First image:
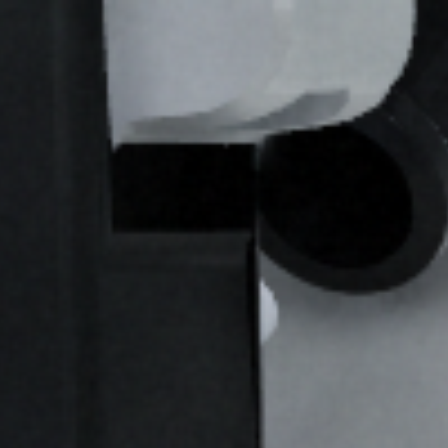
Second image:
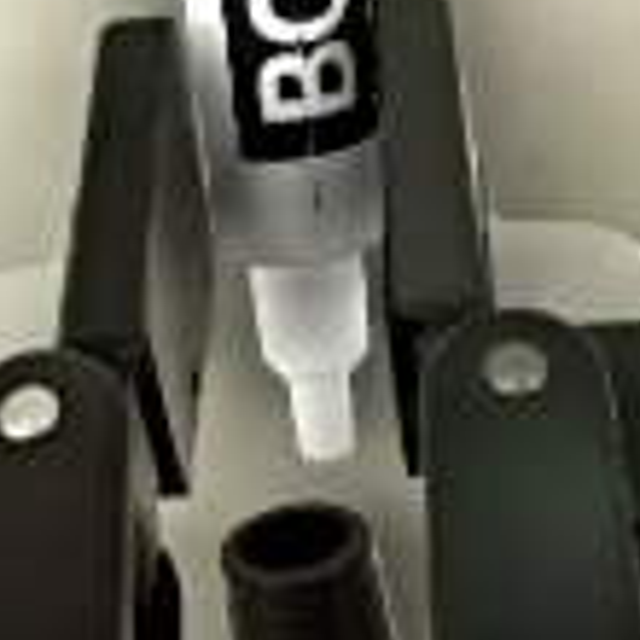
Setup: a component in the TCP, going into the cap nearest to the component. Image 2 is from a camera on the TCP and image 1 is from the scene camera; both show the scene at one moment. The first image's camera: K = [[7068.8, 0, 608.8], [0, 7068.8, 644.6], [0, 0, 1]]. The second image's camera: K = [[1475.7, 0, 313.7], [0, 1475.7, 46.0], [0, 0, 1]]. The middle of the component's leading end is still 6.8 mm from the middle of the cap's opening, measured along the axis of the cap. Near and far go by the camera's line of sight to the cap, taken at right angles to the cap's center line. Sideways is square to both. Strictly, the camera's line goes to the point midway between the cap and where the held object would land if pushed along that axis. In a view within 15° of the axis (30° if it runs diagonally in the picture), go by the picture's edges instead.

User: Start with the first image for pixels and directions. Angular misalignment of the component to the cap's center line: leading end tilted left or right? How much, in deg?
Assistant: 6 deg right
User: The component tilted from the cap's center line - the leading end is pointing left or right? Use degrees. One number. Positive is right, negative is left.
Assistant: +6
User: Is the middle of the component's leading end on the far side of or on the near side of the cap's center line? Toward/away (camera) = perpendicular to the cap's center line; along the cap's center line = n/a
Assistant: Far side
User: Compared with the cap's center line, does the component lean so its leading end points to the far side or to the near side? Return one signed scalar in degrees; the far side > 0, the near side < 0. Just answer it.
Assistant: +1
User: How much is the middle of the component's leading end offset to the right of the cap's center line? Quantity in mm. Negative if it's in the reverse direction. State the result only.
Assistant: 0
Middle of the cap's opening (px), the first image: (332, 194)
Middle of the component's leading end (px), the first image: (247, 299)
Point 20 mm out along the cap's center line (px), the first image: (215, 356)
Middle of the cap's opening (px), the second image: (294, 540)
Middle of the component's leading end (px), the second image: (327, 454)
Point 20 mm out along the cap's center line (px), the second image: (262, 352)
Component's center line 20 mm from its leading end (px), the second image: (307, 272)
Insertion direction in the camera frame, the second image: [0.15, 0.97, 0.20]
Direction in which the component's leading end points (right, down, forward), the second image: [0.10, 0.95, 0.28]
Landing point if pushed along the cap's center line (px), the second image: (337, 516)
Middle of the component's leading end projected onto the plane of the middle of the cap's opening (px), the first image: (286, 244)
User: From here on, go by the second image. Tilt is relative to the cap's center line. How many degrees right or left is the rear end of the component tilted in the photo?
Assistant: 3° right.
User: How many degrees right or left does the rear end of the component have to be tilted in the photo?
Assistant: 3° left.
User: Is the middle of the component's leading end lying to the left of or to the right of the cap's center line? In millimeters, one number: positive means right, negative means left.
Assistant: +5
